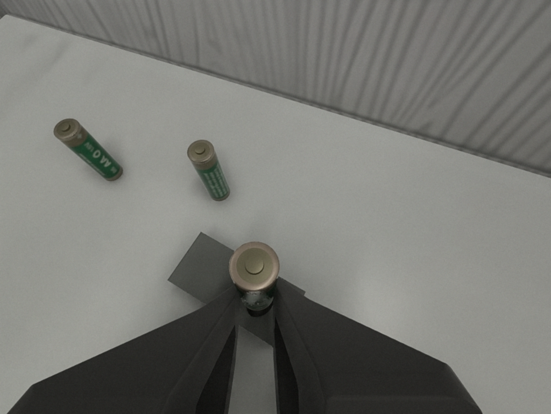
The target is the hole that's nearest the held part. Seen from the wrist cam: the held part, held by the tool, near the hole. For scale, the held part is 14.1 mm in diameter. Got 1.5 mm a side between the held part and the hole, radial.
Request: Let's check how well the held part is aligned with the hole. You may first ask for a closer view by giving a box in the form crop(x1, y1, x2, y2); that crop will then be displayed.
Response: crop(210, 250, 310, 350)
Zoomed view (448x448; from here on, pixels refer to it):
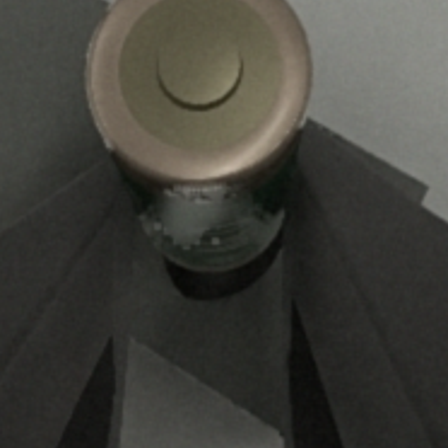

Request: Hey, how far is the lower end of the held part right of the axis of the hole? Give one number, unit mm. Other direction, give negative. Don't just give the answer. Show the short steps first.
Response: Leading end at (212, 194), hole at (206, 211)
Gap along the axis ≈ 12.0 mm
Pushed straight in, it lands at (223, 209)
Its miss has a component of 17.0 px right
Scale that way ≈ 9.68 px/mm
Offset = 17.0 / 9.68 = 1.8 mm
Answer: 1.8

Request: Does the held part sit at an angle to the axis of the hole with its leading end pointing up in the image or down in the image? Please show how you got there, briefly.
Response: Leading end at (212, 194)
50 mm back along its center line: (199, 63)
If it were straight, that would be at (134, 85)
The difference has a component of 22.1 px up in the image
At about 16.48 px/mm, that's 22.1 / 16.48 = 1.3 mm
Its upper end leans asin(1.3 / 50) = 1° that way, so its leading end points down in the image
Answer: Down

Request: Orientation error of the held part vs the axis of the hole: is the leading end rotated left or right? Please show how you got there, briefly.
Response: Leading end at (212, 194)
50 mm back along its center line: (199, 63)
If it were straight, that would be at (134, 85)
The difference has a component of 63.2 px right
At about 16.37 px/mm, that's 63.2 / 16.37 = 3.9 mm
Its upper end leans asin(3.9 / 50) = 4° that way, so its leading end points left
Answer: Left
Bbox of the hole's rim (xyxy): [124, 127, 289, 300]
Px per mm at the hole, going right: 9.7
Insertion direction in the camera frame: [0.04, 0.40, 0.92]
